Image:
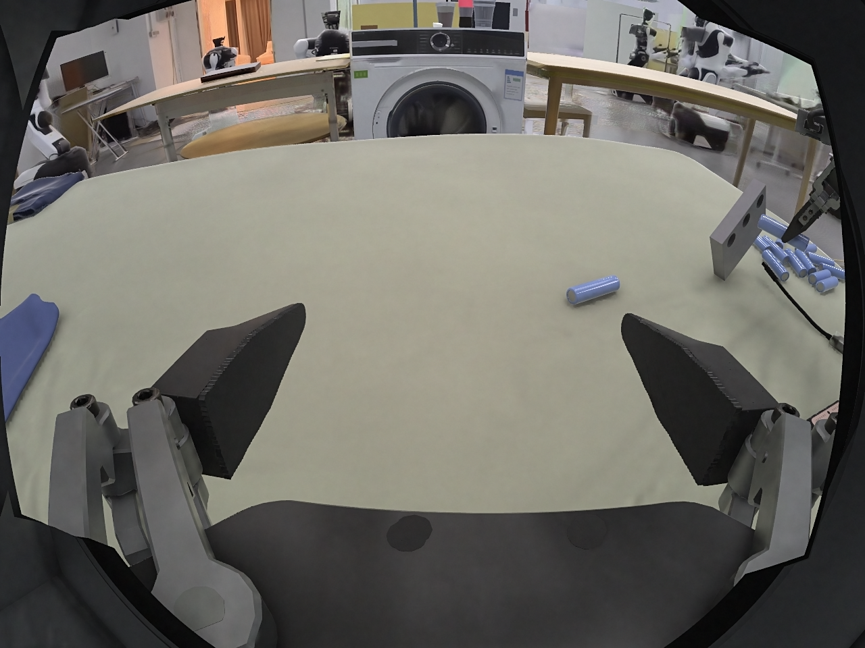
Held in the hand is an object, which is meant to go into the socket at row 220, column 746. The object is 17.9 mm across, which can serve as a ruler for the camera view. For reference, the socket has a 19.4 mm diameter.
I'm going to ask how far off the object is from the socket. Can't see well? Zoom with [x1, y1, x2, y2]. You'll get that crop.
[720, 170, 820, 270]
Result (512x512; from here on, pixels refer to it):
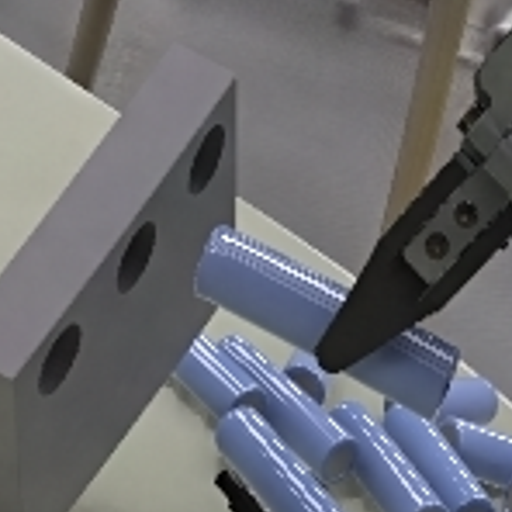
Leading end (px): (206, 258)
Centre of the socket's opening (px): (136, 257)
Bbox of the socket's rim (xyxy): [116, 221, 155, 293]
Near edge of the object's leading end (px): (201, 254)
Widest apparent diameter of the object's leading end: 76 px
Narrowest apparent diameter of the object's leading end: 12 px
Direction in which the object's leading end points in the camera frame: [-0.58, -0.50, 0.64]
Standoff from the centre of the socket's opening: 21.1 mm
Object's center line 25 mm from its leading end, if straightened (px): (294, 310)
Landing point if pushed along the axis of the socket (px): (134, 216)
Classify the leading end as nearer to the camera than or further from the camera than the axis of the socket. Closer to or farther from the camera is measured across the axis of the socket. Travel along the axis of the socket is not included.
Nearer
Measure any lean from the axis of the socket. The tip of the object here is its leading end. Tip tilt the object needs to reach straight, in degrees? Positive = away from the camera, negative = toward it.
+8°
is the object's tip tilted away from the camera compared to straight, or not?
no
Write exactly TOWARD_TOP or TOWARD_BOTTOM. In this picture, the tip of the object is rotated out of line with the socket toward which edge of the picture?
TOWARD_BOTTOM
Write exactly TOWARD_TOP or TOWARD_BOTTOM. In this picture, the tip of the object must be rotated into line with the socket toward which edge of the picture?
TOWARD_TOP
